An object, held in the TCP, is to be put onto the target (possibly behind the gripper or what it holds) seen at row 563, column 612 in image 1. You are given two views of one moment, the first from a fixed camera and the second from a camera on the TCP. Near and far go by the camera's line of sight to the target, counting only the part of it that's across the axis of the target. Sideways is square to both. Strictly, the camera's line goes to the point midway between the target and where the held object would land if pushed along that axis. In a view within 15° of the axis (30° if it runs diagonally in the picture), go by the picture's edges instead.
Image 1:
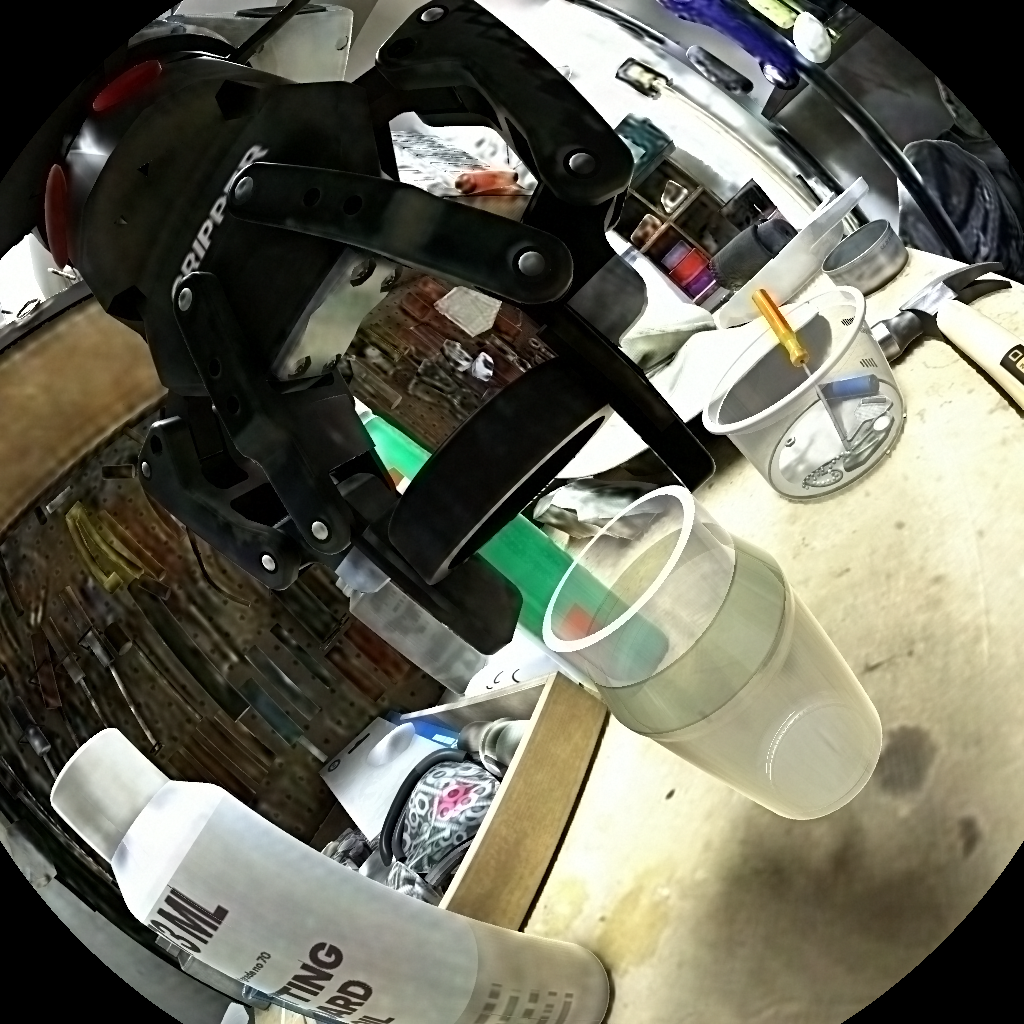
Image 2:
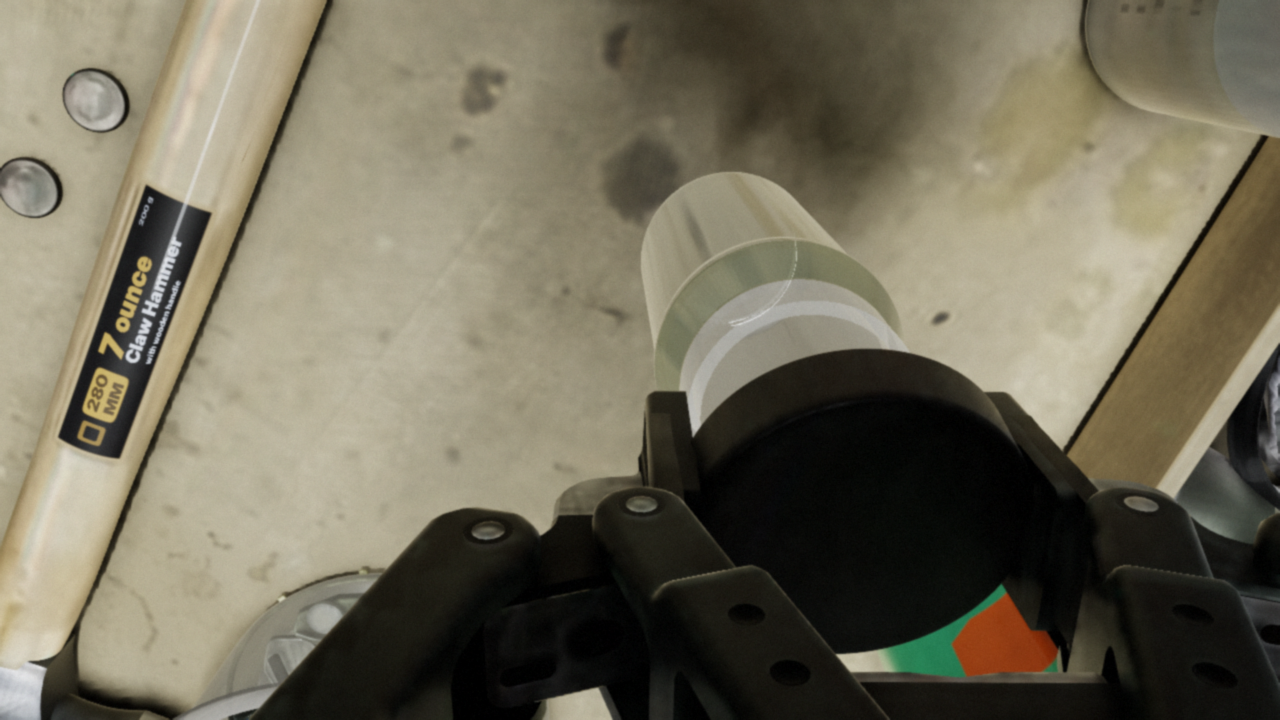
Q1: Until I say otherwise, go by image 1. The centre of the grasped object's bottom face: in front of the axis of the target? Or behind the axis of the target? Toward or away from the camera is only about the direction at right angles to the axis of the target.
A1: Behind
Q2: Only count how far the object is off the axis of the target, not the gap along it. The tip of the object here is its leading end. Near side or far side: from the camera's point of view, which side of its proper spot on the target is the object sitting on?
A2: Far side
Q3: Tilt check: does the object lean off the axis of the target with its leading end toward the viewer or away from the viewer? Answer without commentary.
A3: Toward
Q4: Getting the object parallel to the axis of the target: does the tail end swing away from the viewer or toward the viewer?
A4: Toward
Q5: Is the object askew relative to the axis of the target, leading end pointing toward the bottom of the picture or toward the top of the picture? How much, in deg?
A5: Down, 5 degrees
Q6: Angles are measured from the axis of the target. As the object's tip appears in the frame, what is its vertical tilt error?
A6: Tip tilted down
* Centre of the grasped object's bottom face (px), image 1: [528, 494]
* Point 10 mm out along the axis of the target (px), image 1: [575, 531]
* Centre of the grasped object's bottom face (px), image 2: [842, 486]
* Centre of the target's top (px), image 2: [804, 414]
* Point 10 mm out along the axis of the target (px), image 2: [817, 440]
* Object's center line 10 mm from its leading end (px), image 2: [856, 533]
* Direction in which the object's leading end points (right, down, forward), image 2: [-0.03, -0.56, 0.83]
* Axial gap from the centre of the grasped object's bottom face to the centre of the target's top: 20.9 mm
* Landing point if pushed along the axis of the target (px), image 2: [812, 427]
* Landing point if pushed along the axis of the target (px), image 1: [606, 563]
